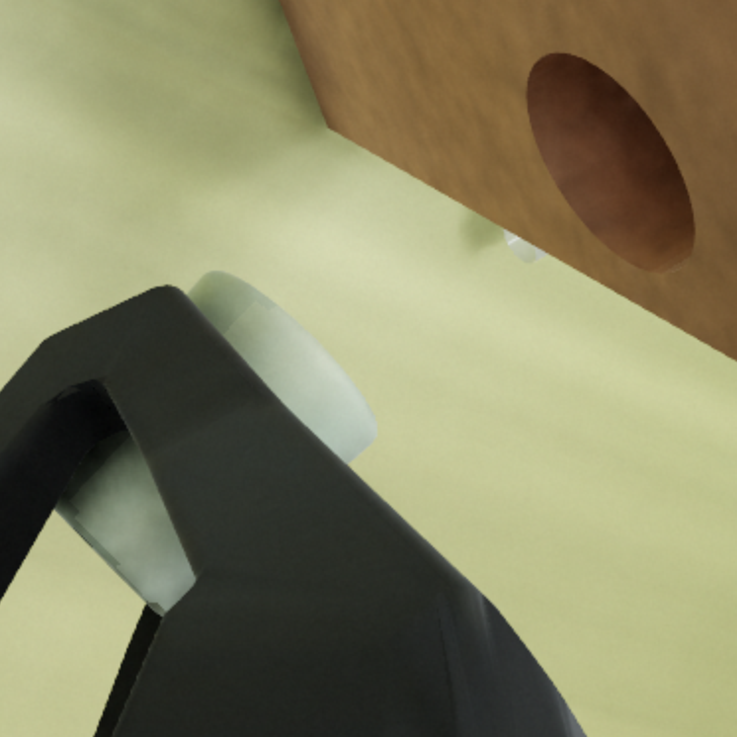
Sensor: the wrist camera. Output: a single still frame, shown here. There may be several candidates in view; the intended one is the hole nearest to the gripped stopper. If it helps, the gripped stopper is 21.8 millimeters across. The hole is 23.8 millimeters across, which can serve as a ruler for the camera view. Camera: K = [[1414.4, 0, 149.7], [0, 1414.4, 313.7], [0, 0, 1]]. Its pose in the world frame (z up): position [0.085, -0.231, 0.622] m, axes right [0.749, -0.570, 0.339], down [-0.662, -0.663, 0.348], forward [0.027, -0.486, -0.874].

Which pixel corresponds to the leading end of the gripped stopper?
(294, 351)

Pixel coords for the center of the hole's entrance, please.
(605, 165)

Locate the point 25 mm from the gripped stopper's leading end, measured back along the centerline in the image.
(101, 545)

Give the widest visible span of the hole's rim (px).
253 px

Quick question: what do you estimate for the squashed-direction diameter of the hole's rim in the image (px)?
115 px

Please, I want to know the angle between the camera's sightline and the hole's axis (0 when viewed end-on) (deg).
64°

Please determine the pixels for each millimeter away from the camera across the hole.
4.8

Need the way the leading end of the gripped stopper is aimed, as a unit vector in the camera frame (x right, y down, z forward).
[0.71, -0.69, 0.16]

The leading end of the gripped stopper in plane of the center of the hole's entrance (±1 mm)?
no

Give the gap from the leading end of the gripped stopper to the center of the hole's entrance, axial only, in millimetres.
35.0 mm

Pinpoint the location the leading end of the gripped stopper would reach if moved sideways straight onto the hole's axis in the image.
(296, 352)

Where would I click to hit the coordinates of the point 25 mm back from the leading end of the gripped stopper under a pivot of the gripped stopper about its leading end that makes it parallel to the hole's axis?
(60, 492)

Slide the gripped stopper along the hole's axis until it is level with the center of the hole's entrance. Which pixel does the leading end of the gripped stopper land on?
(602, 164)

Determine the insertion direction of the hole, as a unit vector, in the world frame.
[0.98, -0.21, 0.00]

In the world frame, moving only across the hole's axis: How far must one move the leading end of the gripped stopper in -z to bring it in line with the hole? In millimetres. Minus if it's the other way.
-0.5

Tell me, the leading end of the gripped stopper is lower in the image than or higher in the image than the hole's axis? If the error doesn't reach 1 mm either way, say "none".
none

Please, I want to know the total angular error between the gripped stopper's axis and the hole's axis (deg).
14°
